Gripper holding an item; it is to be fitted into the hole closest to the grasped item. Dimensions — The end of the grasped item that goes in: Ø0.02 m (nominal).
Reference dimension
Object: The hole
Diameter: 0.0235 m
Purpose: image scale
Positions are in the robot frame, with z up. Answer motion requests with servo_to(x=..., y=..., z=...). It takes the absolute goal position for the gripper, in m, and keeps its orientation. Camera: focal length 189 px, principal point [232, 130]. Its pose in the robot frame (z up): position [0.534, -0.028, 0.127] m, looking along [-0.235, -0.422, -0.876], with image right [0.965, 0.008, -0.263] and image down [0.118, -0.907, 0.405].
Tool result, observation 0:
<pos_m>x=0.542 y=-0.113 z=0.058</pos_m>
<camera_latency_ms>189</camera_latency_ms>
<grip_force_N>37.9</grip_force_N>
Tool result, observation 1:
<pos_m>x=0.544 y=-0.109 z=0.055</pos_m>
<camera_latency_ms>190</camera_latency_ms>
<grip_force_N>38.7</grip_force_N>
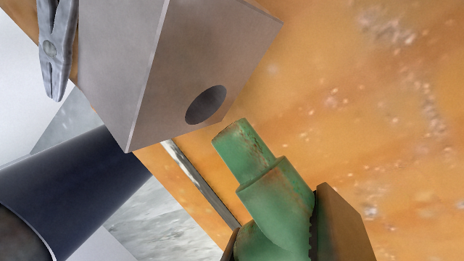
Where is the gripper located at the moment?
x=0.544 y=-0.109 z=0.055
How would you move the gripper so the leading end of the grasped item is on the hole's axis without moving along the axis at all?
servo_to(x=0.544, y=-0.105, z=0.060)
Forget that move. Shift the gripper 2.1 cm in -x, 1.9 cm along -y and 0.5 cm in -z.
servo_to(x=0.523, y=-0.128, z=0.050)
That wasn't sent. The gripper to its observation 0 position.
servo_to(x=0.542, y=-0.113, z=0.058)
